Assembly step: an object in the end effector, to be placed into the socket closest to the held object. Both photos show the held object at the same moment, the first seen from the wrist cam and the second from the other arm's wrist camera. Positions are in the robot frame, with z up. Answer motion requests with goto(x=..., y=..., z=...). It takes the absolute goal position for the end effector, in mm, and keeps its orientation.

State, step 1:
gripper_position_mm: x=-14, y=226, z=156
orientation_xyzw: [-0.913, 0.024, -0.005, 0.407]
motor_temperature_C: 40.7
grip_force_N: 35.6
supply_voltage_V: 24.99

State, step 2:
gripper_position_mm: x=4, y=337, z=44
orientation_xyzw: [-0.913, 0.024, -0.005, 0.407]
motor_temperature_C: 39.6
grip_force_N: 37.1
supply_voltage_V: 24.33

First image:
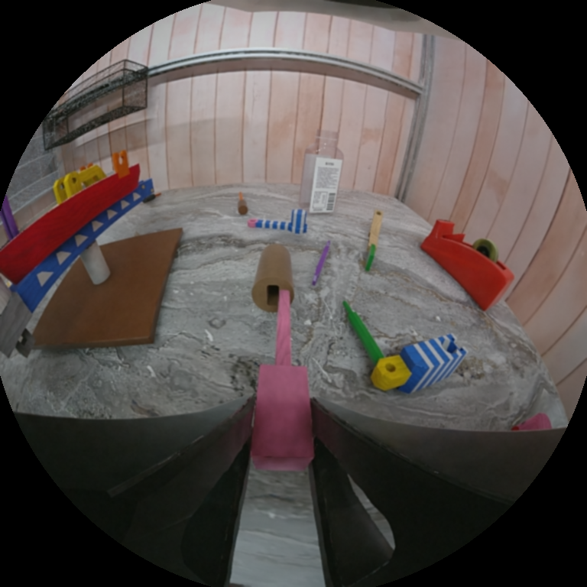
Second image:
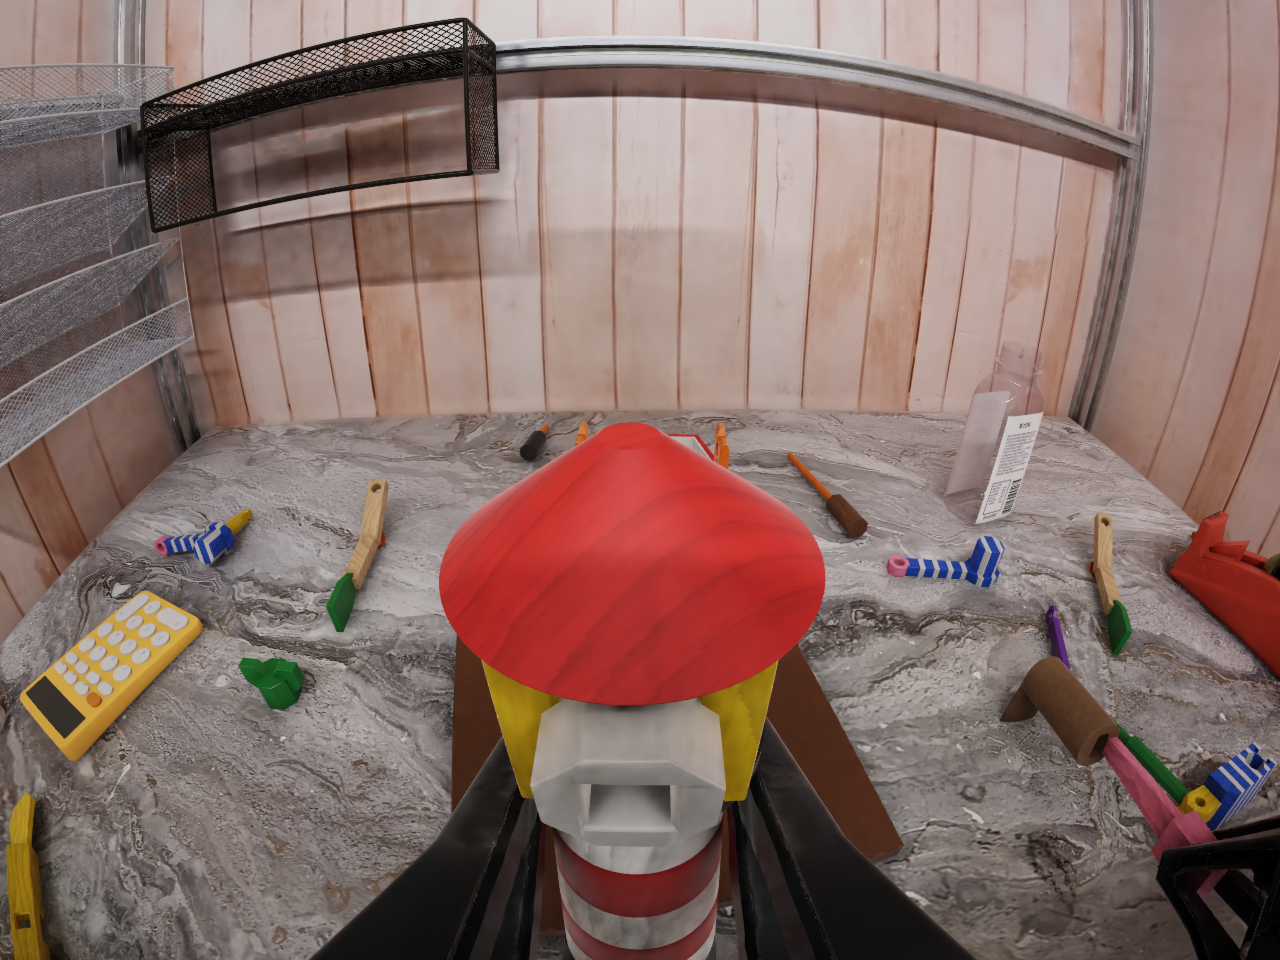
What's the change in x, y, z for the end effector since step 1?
x=18, y=111, z=-112
